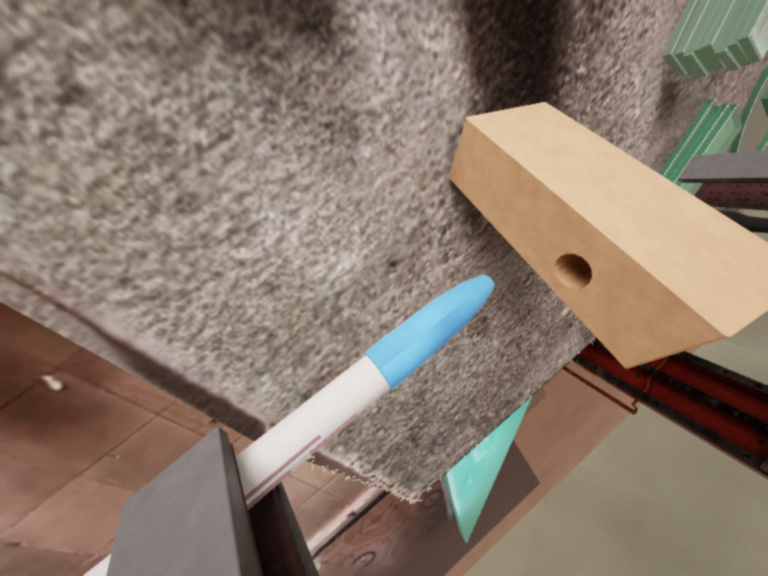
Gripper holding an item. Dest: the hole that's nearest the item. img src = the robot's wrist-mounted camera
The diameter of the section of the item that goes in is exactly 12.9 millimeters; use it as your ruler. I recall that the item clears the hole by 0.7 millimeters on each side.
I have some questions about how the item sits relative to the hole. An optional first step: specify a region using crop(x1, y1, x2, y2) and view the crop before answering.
crop(330, 160, 650, 480)
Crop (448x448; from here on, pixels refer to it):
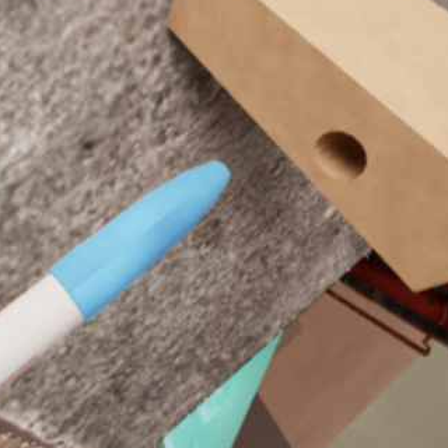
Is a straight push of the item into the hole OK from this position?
Not yet. Tilt the item's back end 14° toward the top of the picture, pivoting on its leading end. Shift the item 8.8 mm toward the bottom of the picture and 3.8 mm further from the camera. Then guide it straight in.
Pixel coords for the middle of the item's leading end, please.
(222, 168)
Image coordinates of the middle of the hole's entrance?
(338, 155)
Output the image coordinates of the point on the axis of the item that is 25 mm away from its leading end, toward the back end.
(149, 228)
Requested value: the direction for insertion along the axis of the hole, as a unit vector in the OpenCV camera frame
[0.90, -0.33, 0.27]
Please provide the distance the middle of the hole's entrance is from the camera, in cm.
12.5 cm
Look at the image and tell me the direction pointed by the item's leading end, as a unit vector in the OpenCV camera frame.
[0.78, -0.55, 0.31]
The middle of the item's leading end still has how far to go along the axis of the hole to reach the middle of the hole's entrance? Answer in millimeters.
38.4 mm
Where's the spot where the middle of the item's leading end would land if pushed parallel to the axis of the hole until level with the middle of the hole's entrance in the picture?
(334, 122)
